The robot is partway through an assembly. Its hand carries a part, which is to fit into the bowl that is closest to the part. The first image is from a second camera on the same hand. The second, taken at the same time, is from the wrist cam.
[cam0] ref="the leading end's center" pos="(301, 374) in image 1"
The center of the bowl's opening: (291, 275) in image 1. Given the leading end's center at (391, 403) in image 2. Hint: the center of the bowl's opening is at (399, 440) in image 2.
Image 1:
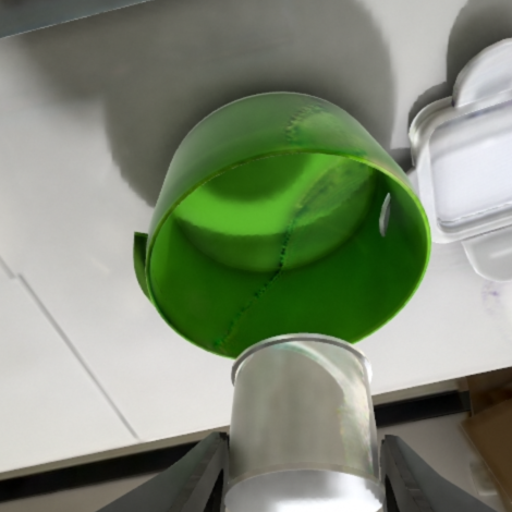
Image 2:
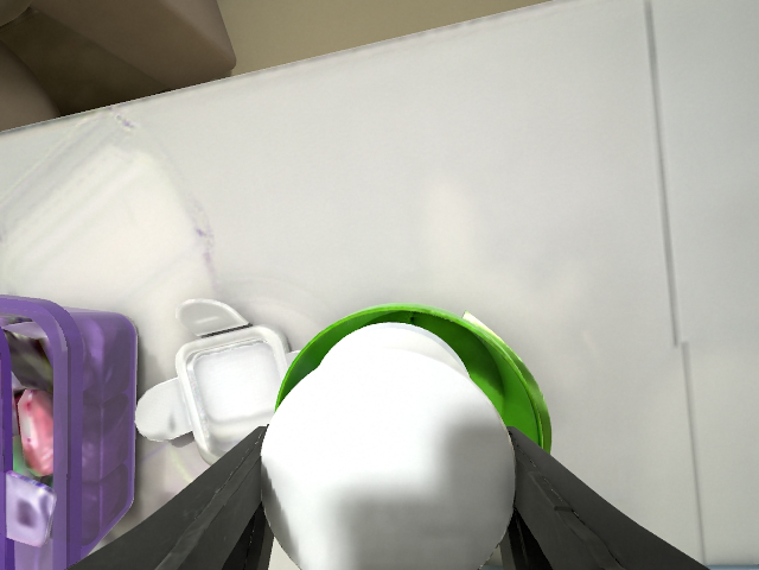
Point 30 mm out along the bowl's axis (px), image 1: (304, 341)
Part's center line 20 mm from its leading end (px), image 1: (302, 425)
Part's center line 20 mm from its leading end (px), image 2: (389, 427)
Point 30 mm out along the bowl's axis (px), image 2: (386, 486)
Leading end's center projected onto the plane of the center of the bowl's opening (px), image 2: (402, 378)
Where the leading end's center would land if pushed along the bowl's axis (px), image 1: (291, 320)

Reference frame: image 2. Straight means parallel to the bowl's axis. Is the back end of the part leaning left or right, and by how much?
Right, 6°

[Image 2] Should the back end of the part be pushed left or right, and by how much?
Left, 6°

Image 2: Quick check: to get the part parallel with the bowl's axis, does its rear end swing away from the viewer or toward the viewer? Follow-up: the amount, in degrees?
Away, 6 deg

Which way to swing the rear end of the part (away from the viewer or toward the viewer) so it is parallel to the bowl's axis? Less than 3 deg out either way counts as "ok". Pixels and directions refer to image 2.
Away

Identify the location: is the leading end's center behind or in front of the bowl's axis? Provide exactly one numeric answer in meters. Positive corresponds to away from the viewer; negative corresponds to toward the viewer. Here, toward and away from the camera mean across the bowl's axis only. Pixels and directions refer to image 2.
-0.0226

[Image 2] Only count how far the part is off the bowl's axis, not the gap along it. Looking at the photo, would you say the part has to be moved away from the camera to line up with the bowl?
Yes
